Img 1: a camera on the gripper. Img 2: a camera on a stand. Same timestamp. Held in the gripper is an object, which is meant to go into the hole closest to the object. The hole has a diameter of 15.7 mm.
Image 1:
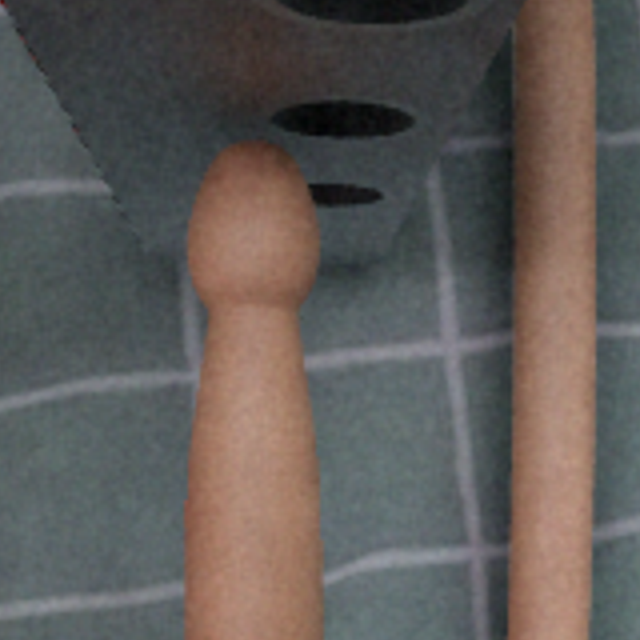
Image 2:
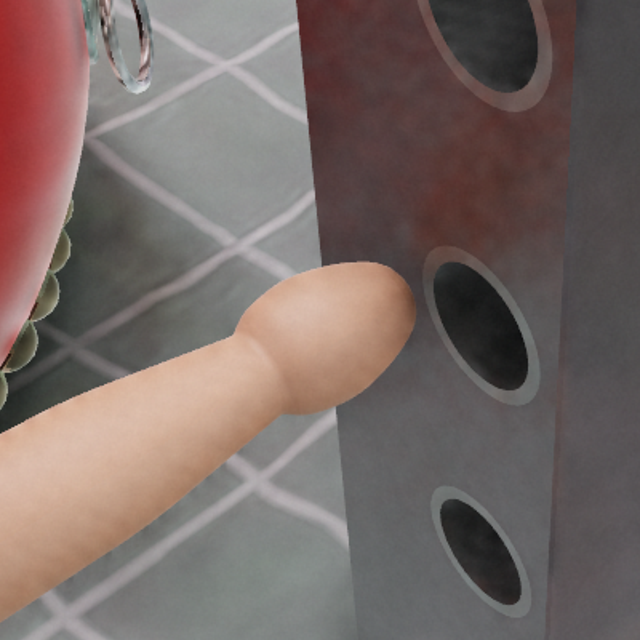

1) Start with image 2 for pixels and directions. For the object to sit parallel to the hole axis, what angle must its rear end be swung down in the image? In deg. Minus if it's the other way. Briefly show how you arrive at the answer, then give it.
Leading end at (403, 289)
30 mm back along its center line: (161, 431)
If it were straight, that would be at (157, 426)
The difference has a component of 6.3 px down in the image
At about 10.22 px/mm, that's 6.3 / 10.22 = 0.6 mm
Its rear end leans asin(0.6 / 30) = 1° that way, so its leading end points up in the image
Answer: -1
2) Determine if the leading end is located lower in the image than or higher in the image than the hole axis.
higher
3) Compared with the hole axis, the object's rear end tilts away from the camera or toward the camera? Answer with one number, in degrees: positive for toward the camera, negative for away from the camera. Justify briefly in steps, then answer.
Leading end at (403, 289)
30 mm back along its center line: (161, 431)
If it were straight, that would be at (157, 426)
The difference has a component of 0.3 px toward the camera
At about 2.89 px/mm, that's 0.3 / 2.89 = 0.1 mm
Its rear end leans asin(0.1 / 30) = 0° that way
Answer: 0
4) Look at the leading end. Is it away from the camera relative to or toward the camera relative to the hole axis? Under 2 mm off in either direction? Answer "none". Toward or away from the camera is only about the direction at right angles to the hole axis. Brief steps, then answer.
Image 2: leading end at (403, 289), hole at (479, 326)
Image 1: leading end at (254, 142), hole at (342, 120)
Let g be the gap along the axis, d the offset away from image 2's camera, and s the offset downward in image 2
s ≈ -7.7 mm
In image 2 it looks 5.0 mm out along the axis: 0.89 g + 0.45 d + 0.01 s = 5.0
In image 1 it looks -9.5 mm across the axis (right is positive): -0.66 d + 0.75 s = -9.5
Solving: g = 2.9 mm, d = 5.6 mm
Answer: away
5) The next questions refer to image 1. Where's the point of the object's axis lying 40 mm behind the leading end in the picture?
(253, 508)
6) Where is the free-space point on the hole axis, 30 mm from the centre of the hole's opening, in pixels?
(337, 390)
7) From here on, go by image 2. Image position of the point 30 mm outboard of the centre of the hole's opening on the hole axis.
(239, 469)
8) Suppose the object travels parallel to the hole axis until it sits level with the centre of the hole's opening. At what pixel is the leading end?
(424, 277)
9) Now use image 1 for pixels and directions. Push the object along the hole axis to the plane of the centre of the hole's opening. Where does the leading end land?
(255, 117)
